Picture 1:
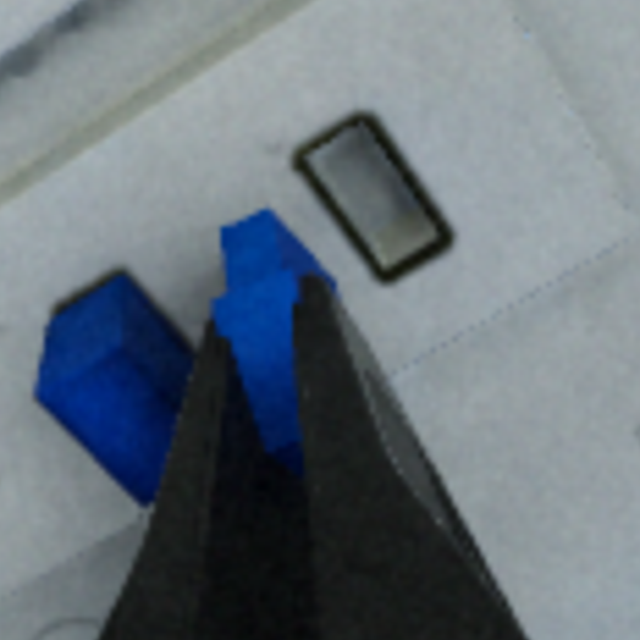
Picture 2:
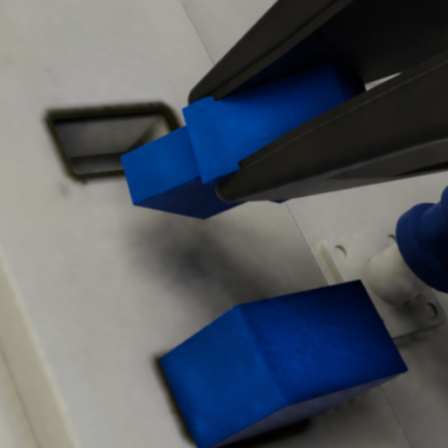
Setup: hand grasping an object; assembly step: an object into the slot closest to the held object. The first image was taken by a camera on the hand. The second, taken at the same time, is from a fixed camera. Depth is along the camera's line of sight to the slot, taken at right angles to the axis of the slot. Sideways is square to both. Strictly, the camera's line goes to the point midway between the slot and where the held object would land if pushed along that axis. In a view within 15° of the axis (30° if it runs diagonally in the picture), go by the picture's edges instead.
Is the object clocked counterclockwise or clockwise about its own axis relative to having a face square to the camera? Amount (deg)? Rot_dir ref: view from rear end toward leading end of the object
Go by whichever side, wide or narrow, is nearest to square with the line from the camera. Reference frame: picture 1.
counterclockwise, 20°
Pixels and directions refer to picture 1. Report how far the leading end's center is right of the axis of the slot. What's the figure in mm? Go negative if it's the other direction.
-12.9
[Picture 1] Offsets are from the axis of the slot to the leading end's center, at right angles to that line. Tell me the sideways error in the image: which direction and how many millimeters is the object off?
Left, 12.9 mm
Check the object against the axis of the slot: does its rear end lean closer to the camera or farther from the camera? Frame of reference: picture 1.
farther
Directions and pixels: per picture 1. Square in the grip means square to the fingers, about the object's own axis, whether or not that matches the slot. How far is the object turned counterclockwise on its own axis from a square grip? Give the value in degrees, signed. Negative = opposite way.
-1
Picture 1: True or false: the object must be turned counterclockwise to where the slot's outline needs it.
True
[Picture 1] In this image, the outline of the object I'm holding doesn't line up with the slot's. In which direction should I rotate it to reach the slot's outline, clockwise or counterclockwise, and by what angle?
Counterclockwise, 3°.
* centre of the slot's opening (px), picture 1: (375, 200)
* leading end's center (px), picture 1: (279, 255)
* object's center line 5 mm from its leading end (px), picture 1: (286, 290)
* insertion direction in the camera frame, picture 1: [-0.08, -0.43, 0.90]
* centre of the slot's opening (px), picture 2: (122, 140)
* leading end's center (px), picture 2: (163, 189)
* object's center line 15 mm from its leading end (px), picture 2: (271, 141)
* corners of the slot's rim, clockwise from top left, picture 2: (51, 119), (165, 110), (190, 161), (75, 174)
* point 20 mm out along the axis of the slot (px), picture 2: (206, 50)
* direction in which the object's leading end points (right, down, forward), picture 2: [-0.74, 0.35, 0.58]
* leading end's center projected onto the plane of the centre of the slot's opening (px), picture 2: (131, 220)
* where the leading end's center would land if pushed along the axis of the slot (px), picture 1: (273, 224)
